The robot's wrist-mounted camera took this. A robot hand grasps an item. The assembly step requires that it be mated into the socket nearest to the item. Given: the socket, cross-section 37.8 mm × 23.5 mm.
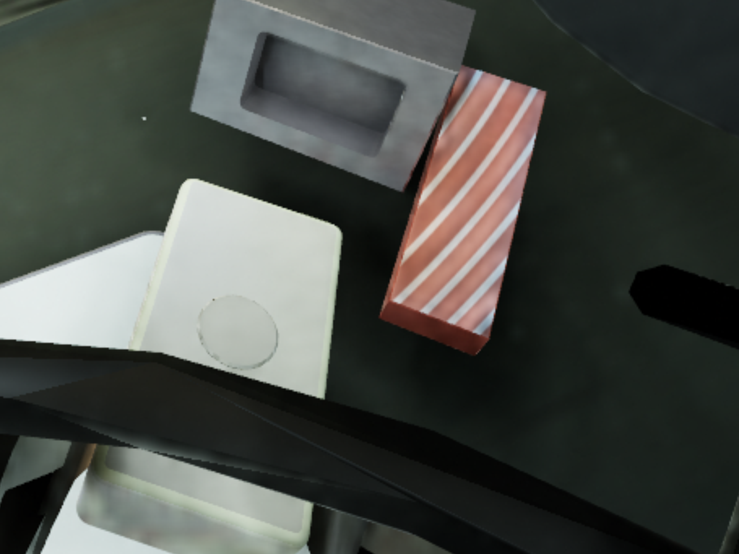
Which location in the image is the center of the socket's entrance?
(318, 95)

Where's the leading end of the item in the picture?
(252, 228)

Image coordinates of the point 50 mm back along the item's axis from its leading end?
(204, 424)

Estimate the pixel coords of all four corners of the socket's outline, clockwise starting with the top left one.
(259, 29), (408, 82), (376, 159), (238, 107)

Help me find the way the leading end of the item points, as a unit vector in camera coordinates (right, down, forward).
[0.24, -0.69, 0.68]

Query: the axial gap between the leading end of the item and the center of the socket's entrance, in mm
37.4 mm

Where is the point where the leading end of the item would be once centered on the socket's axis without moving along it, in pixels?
(275, 177)

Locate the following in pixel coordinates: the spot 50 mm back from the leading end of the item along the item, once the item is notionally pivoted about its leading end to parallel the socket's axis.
(168, 389)

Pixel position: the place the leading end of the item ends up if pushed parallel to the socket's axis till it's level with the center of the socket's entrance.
(296, 144)

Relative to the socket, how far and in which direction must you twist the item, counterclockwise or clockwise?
Twist it 5° counterclockwise.

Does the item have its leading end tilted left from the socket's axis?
Yes

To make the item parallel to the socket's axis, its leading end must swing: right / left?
Right

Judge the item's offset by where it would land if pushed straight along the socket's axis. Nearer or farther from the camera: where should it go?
nearer

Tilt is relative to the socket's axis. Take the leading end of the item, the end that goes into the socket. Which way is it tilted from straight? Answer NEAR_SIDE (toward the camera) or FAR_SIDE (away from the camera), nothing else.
NEAR_SIDE

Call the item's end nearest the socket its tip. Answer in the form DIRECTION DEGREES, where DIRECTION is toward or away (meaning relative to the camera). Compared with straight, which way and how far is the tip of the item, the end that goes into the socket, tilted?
toward 6
